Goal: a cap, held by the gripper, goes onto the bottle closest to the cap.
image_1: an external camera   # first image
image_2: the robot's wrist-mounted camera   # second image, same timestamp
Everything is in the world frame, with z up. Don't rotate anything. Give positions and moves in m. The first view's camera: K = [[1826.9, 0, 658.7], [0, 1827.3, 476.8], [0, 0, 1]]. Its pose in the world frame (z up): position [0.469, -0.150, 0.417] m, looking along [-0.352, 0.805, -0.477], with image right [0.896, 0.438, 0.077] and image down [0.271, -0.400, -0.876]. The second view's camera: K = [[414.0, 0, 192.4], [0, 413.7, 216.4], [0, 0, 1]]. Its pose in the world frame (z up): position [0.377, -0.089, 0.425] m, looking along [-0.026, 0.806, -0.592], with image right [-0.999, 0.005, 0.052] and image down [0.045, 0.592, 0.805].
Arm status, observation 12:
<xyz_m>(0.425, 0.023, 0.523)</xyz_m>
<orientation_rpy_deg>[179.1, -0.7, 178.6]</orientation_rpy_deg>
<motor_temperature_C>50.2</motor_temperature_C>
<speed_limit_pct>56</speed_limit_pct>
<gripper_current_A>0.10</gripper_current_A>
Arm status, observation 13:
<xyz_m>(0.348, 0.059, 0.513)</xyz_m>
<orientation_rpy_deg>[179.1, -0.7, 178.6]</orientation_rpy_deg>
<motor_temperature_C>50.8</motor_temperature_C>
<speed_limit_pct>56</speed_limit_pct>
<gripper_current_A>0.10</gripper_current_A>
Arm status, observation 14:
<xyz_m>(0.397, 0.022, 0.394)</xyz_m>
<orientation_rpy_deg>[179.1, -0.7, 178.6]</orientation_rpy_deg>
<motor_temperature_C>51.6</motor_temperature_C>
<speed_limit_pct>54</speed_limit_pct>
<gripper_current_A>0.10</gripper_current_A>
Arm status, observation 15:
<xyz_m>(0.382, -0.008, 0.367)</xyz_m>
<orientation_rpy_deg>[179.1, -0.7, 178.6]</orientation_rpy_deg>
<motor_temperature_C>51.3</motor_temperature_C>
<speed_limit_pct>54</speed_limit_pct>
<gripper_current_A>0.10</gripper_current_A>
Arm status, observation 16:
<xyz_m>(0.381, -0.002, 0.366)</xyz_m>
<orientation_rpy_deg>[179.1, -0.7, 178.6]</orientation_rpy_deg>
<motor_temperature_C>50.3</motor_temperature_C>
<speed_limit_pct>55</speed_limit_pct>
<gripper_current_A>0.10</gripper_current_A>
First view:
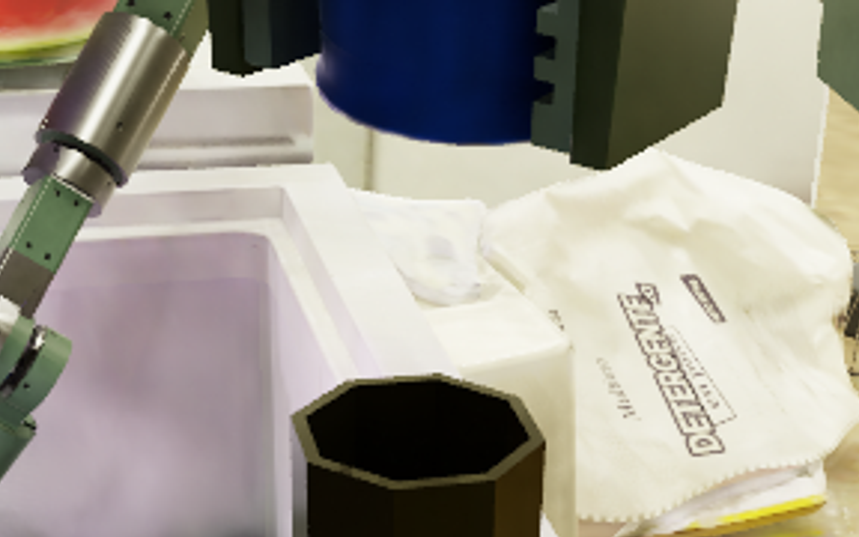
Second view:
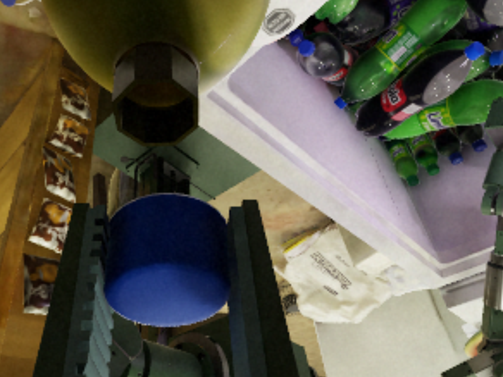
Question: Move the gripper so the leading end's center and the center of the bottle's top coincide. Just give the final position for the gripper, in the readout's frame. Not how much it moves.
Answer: (0.383, -0.015, 0.334)

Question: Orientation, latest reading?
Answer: [179.1, -0.7, 178.6]
